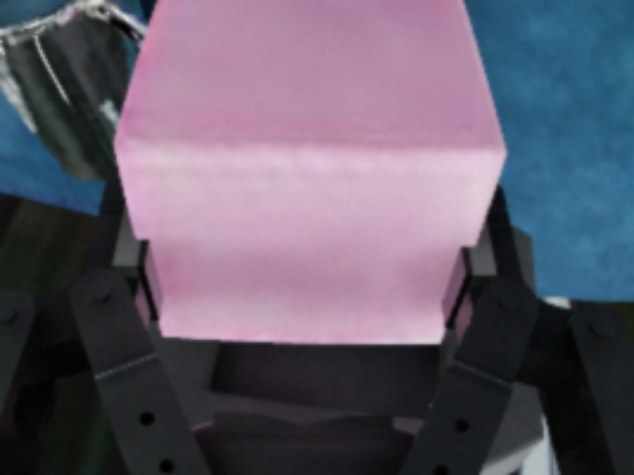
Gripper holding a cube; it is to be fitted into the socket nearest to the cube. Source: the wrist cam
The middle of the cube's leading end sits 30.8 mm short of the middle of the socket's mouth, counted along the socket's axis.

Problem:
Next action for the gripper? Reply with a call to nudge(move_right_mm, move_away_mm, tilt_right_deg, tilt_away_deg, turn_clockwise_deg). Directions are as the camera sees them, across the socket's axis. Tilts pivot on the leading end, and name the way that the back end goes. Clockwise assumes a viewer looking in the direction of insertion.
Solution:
nudge(11.3, -3.2, 0, 0, 7)
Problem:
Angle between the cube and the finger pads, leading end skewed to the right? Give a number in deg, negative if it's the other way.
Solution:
0
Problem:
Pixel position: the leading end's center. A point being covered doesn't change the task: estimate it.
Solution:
(303, 235)
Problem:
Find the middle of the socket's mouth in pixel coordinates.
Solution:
(335, 306)
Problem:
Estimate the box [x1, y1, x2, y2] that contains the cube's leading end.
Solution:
[162, 145, 441, 345]
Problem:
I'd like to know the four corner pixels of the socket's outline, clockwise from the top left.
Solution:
(244, 207), (449, 232), (445, 421), (200, 390)
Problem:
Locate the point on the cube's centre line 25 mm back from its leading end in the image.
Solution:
(306, 174)
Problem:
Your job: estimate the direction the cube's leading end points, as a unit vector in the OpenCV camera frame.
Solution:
[-0.03, 0.68, 0.73]
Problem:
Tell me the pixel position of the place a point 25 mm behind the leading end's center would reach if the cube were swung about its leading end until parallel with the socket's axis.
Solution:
(306, 175)
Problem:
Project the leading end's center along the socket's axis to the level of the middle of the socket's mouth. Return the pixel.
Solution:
(300, 294)
